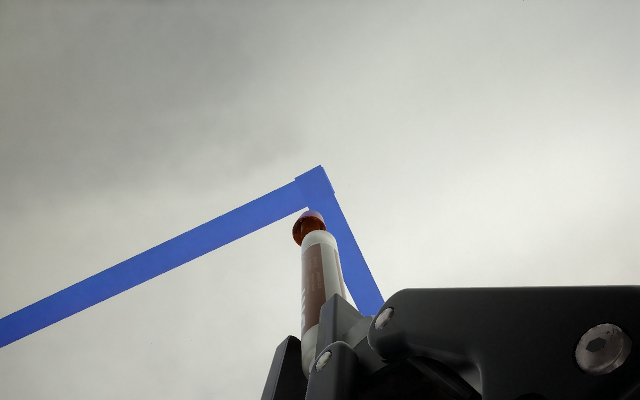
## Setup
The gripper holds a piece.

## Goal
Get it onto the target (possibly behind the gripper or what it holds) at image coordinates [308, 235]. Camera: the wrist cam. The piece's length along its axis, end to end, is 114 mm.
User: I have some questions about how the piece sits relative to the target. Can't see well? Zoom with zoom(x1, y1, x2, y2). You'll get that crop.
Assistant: zoom(270, 180, 370, 280)
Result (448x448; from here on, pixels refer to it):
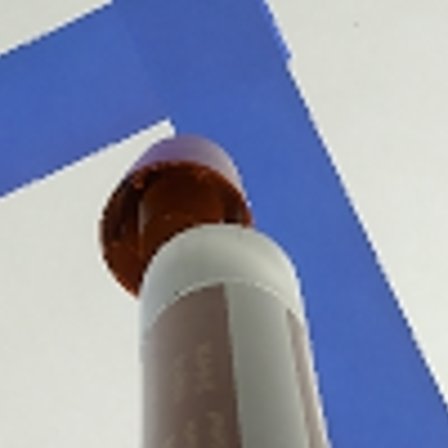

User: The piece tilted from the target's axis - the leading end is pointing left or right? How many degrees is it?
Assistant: Left, 4°

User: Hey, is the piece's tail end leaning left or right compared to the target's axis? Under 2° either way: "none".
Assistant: Right

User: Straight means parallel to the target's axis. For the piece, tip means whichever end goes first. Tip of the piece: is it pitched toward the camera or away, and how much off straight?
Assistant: Toward, 4°

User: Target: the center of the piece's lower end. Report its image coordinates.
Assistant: (219, 296)

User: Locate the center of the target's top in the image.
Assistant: (174, 248)

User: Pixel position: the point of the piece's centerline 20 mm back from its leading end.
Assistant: (227, 373)

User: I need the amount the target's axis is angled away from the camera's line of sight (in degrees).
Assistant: 17°

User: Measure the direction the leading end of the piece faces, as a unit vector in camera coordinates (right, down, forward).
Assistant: [-0.04, -0.29, 0.96]

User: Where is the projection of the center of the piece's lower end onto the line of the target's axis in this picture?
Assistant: (166, 293)

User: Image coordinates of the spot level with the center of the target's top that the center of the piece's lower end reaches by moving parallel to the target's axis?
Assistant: (223, 251)
